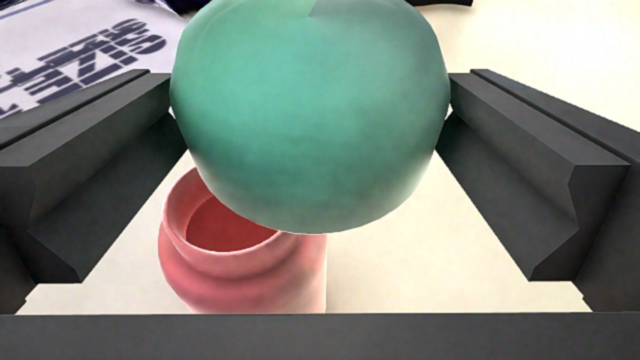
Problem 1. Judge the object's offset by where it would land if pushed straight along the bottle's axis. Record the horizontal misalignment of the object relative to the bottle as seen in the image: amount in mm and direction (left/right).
31.9 mm right
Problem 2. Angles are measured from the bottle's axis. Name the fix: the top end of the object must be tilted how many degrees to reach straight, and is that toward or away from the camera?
7 degrees away from the camera
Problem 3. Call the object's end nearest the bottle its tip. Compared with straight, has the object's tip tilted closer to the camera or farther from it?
Farther from the camera.
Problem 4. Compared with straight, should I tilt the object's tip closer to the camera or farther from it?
Closer to the camera.
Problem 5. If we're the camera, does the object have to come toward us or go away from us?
away from us
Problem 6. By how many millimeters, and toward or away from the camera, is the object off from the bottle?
11.0 mm toward the camera.
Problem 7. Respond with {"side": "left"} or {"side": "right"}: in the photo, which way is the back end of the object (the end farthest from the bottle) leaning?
{"side": "left"}
